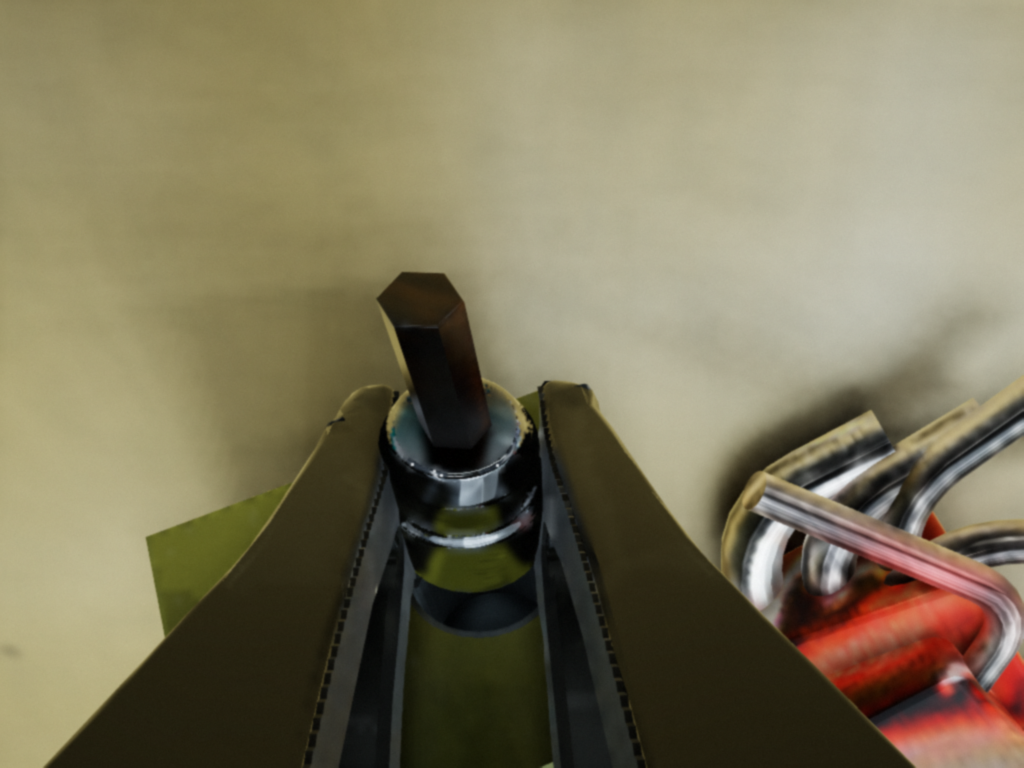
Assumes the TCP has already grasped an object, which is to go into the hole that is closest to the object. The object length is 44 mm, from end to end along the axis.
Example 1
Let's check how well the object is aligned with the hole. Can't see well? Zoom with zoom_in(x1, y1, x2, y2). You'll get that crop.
zoom_in(140, 110, 730, 700)
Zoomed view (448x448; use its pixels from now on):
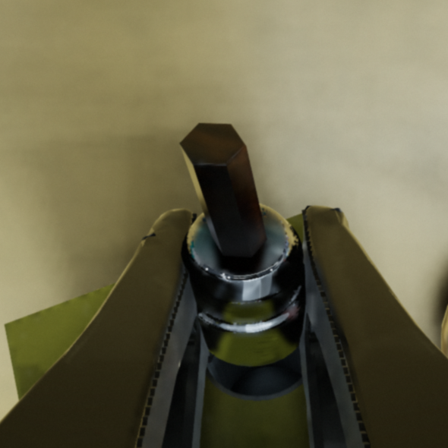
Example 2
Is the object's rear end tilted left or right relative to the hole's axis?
right
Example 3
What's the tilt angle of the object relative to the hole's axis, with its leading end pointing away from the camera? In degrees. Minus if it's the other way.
4
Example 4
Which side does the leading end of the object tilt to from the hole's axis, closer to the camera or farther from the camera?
farther
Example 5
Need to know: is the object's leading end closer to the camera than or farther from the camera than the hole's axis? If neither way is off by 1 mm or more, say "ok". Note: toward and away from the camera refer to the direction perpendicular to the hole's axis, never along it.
ok
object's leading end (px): (250, 318)
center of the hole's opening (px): (257, 346)
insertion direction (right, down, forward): [0.09, 0.55, 0.83]
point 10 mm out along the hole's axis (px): (248, 318)
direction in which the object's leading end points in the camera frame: [0.03, 0.49, 0.87]
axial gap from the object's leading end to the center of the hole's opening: 10.0 mm
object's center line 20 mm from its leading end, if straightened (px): (229, 246)
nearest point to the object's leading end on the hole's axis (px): (248, 318)
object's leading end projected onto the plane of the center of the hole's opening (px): (258, 346)
